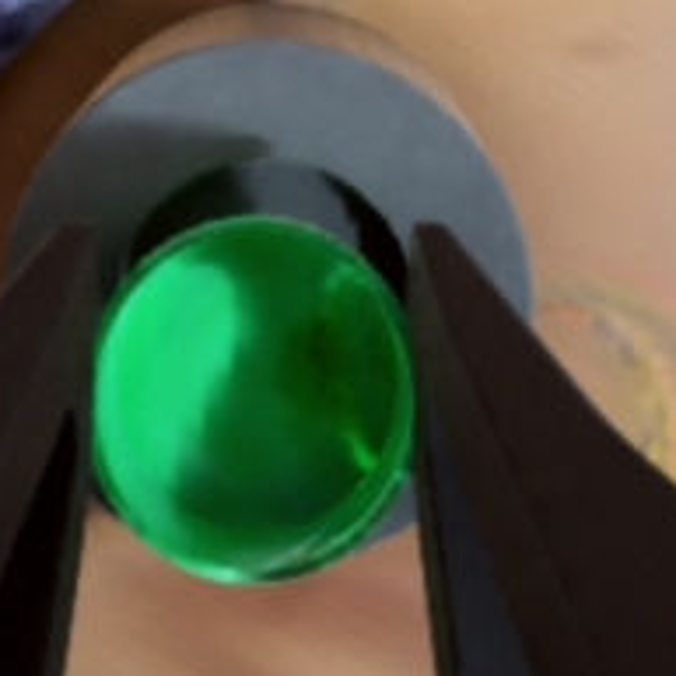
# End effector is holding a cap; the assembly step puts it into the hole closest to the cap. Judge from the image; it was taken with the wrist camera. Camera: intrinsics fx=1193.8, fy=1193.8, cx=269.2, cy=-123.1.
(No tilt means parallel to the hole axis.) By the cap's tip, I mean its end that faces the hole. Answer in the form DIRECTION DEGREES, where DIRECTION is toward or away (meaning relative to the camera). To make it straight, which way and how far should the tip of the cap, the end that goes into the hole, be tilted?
toward 15
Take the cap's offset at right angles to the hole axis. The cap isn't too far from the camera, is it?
Yes, it is.
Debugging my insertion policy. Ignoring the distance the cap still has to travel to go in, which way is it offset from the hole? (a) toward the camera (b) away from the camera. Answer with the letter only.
b
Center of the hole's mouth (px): [265, 306]
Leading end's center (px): [257, 374]
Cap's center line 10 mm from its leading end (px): [253, 393]
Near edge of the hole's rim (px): [276, 159]
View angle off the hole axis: 21 degrees
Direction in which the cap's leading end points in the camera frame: [0.02, 0.23, 0.97]
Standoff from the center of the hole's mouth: 10.7 mm
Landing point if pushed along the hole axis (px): [260, 329]
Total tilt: 15 degrees
